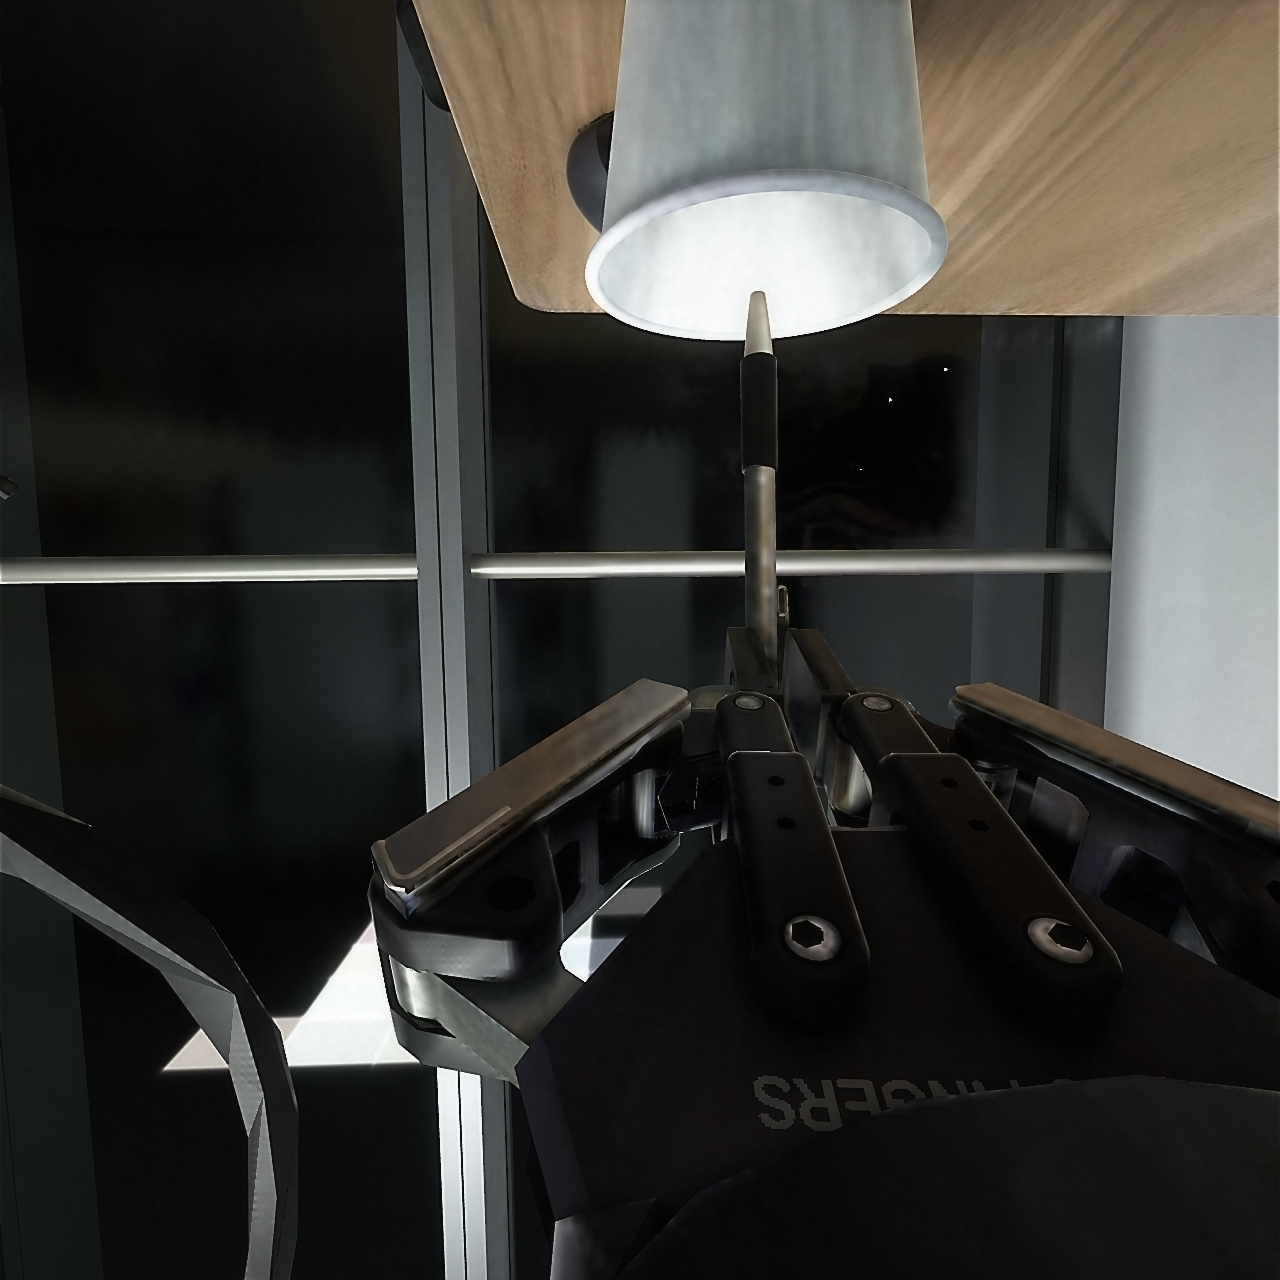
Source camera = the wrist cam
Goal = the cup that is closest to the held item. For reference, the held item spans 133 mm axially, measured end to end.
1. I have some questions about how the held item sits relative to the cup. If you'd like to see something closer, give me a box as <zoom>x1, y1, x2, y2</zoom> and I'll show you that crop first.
<zoom>320, 0, 1000, 680</zoom>
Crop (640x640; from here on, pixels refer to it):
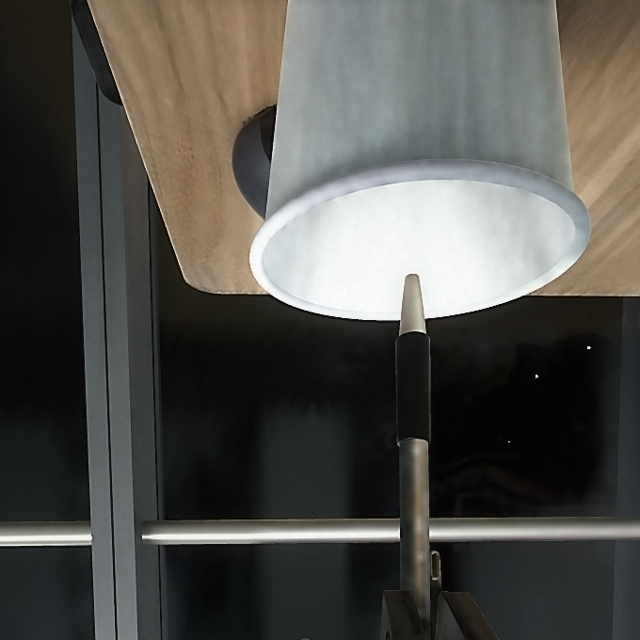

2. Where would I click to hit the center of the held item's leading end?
(412, 277)

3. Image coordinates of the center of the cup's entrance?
(412, 265)

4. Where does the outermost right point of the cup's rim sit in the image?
(572, 252)

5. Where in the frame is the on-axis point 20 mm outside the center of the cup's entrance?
(412, 340)

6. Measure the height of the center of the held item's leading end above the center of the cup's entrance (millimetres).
1.1 mm

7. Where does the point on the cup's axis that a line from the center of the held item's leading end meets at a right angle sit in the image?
(412, 269)

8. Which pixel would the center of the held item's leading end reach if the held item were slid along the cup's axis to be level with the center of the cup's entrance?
(412, 273)

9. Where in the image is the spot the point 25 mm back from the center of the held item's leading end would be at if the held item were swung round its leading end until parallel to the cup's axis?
(411, 368)

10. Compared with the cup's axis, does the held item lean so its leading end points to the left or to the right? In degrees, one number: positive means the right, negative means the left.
-1

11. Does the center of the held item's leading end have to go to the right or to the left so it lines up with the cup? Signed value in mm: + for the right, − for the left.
+0.2

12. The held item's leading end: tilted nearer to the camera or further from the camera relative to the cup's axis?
further

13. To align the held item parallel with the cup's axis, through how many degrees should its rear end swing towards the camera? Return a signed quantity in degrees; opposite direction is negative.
-12

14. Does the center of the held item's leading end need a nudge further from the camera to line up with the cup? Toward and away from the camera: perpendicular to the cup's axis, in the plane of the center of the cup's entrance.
no

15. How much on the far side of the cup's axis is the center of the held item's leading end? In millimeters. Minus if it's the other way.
+5.5

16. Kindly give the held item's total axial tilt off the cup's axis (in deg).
12 degrees
